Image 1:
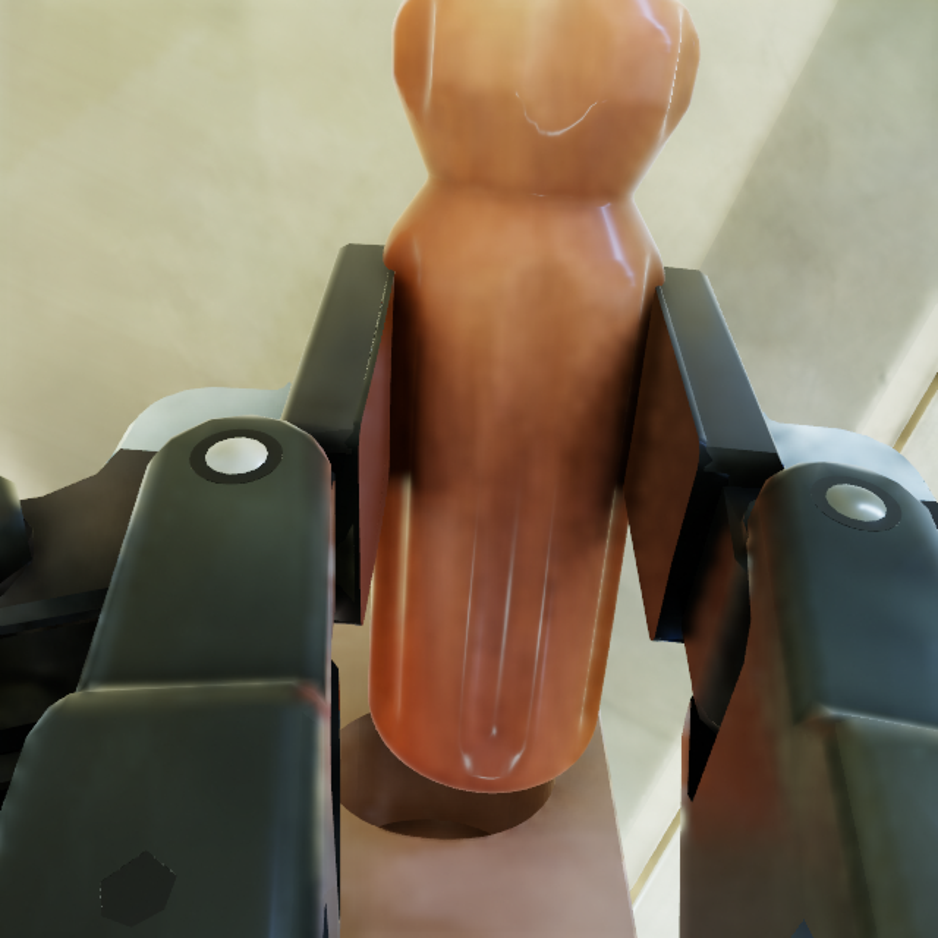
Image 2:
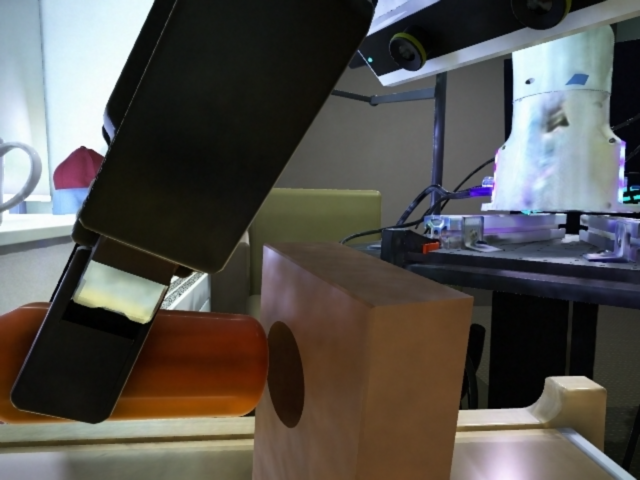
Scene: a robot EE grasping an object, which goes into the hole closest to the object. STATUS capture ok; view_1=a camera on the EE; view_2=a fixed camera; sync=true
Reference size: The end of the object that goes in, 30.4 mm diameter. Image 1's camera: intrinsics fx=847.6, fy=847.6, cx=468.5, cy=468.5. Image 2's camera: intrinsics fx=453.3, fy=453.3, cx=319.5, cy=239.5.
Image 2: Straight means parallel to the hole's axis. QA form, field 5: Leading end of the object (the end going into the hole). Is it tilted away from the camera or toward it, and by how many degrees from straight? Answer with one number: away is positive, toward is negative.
3.4°
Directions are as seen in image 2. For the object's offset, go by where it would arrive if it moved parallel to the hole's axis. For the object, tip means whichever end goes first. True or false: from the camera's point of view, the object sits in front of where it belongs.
False
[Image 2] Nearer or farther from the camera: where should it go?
nearer
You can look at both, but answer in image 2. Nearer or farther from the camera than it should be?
farther
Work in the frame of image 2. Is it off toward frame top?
Yes
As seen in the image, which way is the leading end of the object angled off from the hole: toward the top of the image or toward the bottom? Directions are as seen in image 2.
bottom
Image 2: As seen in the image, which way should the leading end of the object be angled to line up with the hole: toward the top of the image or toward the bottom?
top
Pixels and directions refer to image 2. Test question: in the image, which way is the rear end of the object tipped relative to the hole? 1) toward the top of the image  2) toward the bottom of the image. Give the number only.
1
